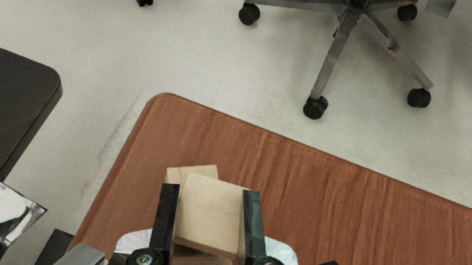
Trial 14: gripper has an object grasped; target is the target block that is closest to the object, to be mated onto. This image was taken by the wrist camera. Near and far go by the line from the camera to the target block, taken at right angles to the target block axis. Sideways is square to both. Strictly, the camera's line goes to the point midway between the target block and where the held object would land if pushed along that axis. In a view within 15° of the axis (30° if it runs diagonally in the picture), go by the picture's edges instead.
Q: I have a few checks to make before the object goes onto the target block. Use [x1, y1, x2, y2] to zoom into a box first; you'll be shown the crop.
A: [120, 65, 320, 265]
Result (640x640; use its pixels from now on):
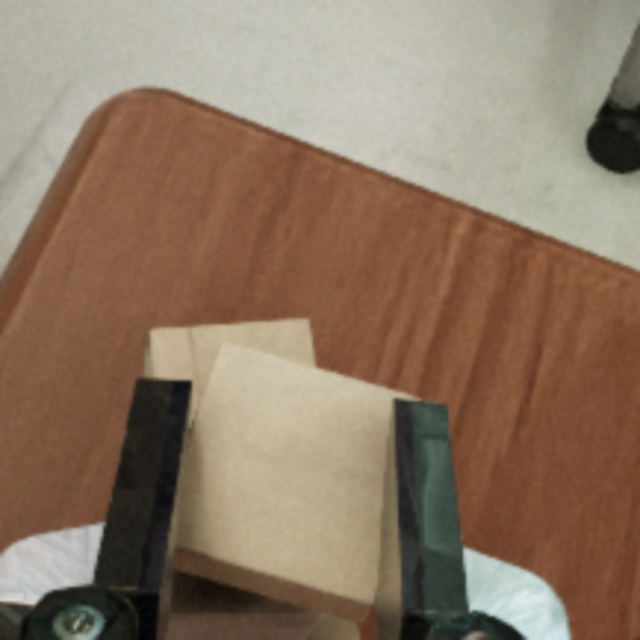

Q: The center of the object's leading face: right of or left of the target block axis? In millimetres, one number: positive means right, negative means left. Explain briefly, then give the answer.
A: Leading end at (288, 494), target block at (227, 503)
Gap along the axis ≈ 4.7 mm
Pushed straight on, it lands at (283, 504)
Its miss has a component of 51.0 px right
Scale that way ≈ 6.88 px/mm
Offset = 51.0 / 6.88 = 7.4 mm
So: +7.4

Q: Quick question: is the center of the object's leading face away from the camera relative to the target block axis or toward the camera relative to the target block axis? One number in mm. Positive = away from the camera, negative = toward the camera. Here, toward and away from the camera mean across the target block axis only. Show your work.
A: Leading end at (288, 494), target block at (227, 503)
Gap along the axis ≈ 4.7 mm
Pushed straight on, it lands at (283, 504)
Its miss has a component of 22.7 px away from the camera
Scale that way ≈ 6.75 px/mm
Offset = 22.7 / 6.75 = 3.4 mm
So: +3.4

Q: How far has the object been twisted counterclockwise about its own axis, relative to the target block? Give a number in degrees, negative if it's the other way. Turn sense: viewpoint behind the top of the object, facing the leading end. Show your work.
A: Across its leading end, its midline runs from (188, 465) to (388, 524)
Matched to the target block, that would run from (182, 496) to (391, 493)
So it's rolled about 17° clockwise
So: -17

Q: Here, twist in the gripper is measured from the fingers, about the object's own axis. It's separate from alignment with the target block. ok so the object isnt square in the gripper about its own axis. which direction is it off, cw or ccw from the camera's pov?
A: cw

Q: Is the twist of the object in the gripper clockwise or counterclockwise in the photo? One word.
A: clockwise

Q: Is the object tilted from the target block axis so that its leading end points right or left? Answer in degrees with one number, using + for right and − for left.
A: +4
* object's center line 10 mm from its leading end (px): (292, 475)
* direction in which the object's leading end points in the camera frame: [-0.11, 0.46, 0.88]
